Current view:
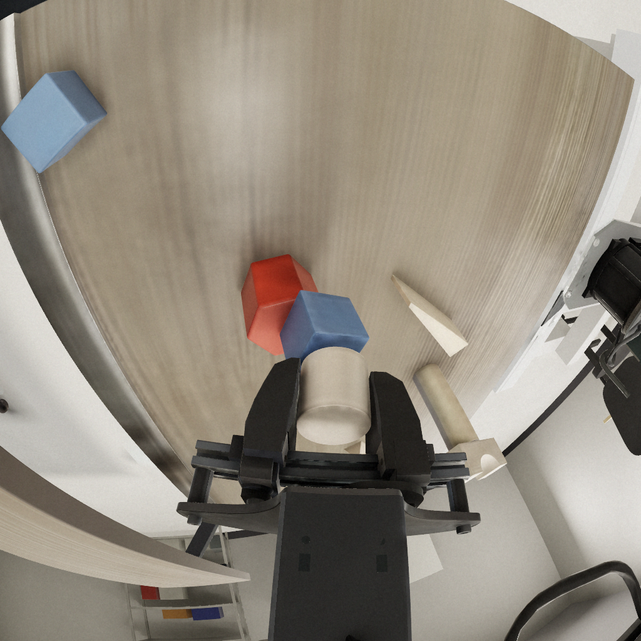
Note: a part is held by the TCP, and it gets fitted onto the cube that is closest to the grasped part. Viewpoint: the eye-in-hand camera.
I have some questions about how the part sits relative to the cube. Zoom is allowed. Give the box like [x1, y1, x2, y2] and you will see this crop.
[260, 280, 430, 450]
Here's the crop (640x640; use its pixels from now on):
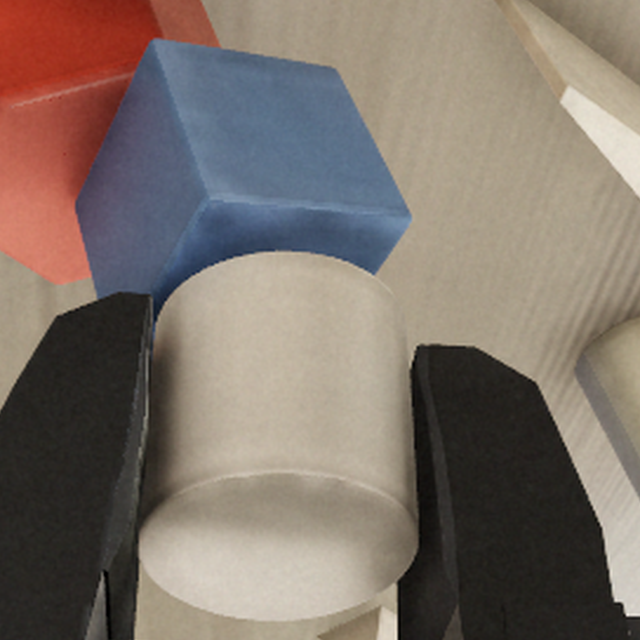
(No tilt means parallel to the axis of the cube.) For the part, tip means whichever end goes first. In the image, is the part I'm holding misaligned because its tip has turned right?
Yes
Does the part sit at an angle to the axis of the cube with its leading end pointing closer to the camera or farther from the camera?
farther
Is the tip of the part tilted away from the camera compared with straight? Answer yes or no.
yes
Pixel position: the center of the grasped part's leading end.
(281, 339)
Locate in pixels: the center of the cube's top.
(263, 298)
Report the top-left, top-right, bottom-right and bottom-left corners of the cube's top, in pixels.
(208, 194), (419, 220), (307, 380), (111, 371)
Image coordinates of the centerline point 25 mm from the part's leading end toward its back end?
(279, 519)
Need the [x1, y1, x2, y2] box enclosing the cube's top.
[111, 194, 419, 380]
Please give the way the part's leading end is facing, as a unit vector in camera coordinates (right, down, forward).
[0.03, -0.65, 0.76]
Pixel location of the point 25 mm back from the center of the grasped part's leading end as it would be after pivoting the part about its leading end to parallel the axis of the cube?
(349, 519)
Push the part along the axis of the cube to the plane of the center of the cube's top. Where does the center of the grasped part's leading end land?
(265, 296)
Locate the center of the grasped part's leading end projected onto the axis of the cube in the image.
(279, 340)
